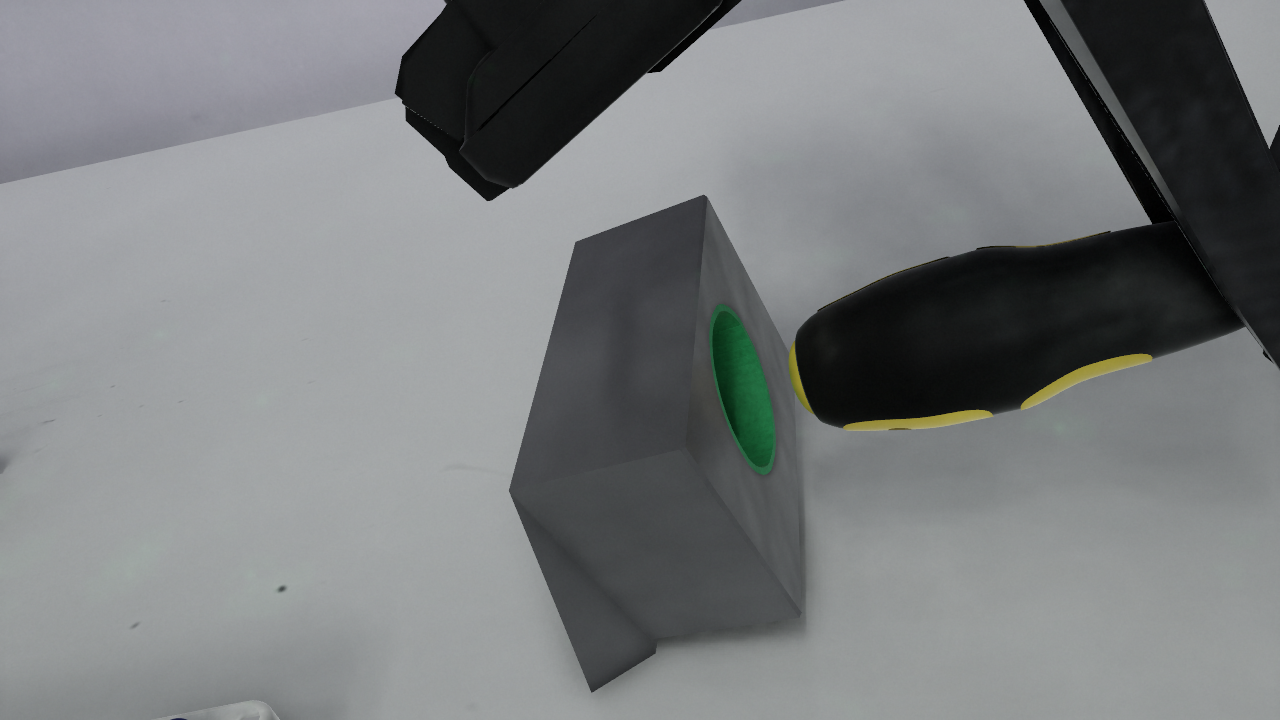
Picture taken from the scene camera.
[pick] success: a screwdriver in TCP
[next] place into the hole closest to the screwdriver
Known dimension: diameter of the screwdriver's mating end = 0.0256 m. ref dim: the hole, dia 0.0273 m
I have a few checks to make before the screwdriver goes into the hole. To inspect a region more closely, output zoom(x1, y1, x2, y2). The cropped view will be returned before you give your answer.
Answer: zoom(570, 10, 1280, 720)
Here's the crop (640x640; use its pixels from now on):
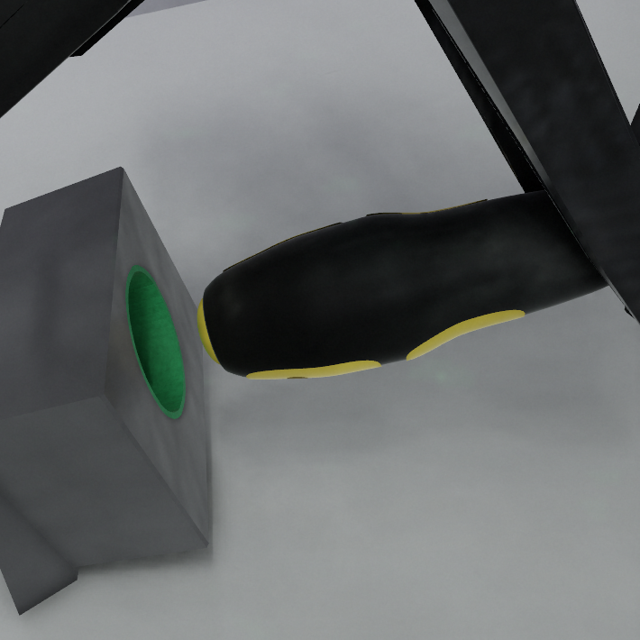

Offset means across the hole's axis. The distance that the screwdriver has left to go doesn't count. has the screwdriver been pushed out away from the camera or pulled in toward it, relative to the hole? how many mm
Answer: pushed out away from the camera, 3 mm

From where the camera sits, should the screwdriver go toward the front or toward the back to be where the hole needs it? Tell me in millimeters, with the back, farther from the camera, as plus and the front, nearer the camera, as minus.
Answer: -3 mm

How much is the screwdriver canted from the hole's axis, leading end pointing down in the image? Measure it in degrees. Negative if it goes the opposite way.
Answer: -1

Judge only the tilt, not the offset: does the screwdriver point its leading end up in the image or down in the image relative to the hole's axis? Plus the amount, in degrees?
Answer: up, 1 deg

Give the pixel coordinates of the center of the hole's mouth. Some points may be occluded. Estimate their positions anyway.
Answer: [157, 340]

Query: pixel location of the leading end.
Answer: [201, 333]

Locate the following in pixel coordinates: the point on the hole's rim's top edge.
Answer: [138, 271]

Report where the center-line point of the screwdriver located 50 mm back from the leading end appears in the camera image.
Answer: [492, 260]

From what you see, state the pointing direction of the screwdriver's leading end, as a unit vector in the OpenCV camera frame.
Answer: [-0.89, 0.25, 0.39]

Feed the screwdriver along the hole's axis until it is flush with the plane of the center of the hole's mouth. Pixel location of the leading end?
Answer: [162, 343]
